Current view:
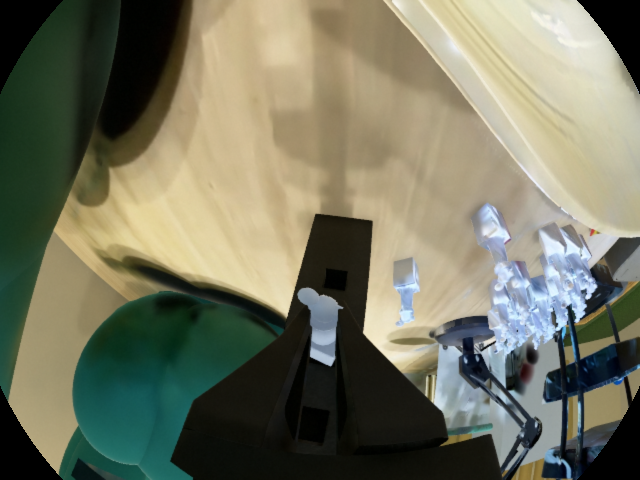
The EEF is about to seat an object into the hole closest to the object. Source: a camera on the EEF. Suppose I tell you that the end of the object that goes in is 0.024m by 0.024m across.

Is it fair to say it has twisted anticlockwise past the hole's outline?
No

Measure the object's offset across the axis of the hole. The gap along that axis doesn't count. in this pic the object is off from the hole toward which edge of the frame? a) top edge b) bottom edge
a

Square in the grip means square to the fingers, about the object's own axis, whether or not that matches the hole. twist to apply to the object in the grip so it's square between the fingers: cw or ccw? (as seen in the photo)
ccw
